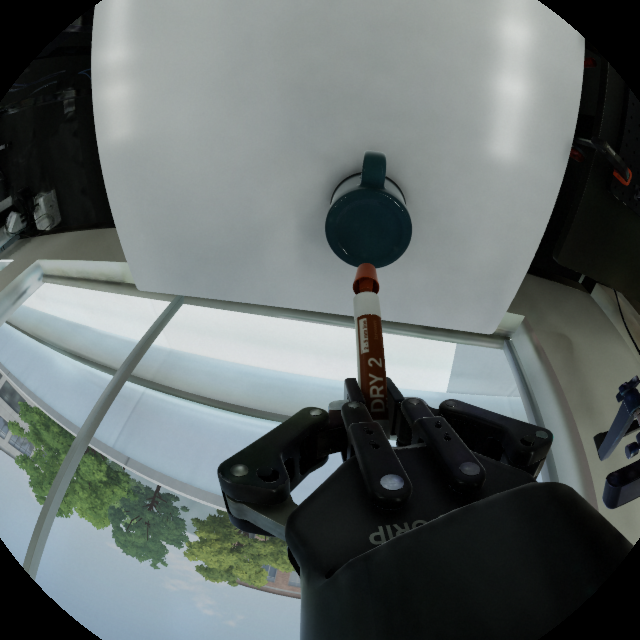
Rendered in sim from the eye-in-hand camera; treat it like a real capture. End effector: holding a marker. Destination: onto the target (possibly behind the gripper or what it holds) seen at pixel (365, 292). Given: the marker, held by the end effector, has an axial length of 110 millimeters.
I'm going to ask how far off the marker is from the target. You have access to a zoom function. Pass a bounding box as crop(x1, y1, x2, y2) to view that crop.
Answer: crop(320, 260, 420, 360)
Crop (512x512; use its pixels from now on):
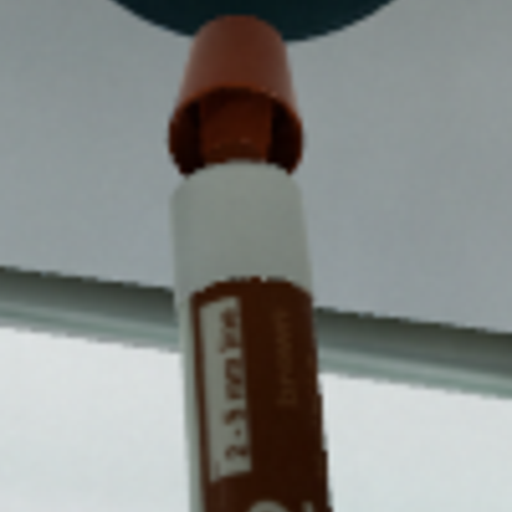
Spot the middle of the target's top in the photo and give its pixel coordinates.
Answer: [234, 165]
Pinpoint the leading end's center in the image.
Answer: [234, 195]
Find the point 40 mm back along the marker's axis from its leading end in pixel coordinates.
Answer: [260, 486]
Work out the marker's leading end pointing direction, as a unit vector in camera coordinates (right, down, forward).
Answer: [0.00, -0.89, 0.46]
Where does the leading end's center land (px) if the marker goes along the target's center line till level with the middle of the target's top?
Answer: [235, 175]
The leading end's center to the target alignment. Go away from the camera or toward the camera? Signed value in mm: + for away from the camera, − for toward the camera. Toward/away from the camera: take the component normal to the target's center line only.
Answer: -1.5
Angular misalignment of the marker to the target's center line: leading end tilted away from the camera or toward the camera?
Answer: toward
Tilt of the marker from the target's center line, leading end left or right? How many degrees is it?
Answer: left, 7 degrees
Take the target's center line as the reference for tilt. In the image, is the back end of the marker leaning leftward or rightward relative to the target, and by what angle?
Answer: Rightward, 7°
